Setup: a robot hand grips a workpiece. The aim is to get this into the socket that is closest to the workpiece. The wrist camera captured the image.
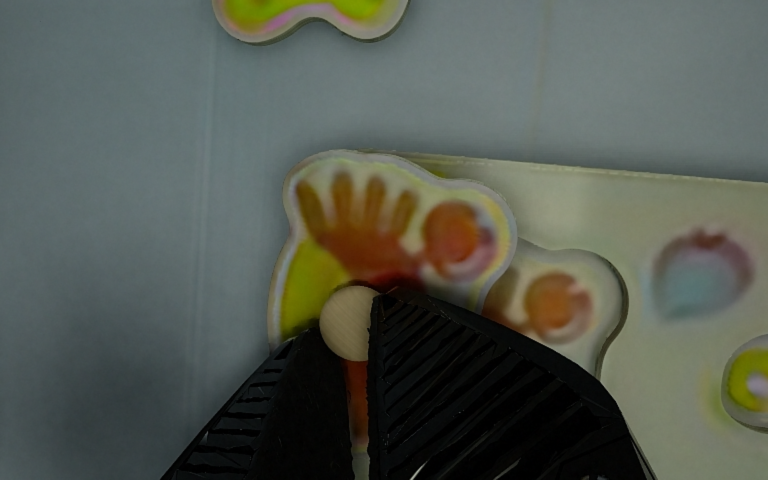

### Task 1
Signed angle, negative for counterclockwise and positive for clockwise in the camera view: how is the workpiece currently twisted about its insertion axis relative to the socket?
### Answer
5°
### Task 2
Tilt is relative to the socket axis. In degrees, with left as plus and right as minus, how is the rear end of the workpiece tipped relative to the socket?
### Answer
+3°
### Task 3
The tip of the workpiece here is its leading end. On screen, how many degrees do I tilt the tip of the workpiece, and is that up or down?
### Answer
5°, down
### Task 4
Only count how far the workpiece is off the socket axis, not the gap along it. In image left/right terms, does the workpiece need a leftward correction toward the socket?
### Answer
No
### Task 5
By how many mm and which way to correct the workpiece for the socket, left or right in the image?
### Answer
22.9 mm right
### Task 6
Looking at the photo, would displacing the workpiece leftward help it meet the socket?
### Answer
No
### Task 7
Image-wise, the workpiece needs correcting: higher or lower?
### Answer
Lower
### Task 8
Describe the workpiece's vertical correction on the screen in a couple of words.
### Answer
Move it down
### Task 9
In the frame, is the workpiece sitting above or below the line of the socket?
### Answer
Above
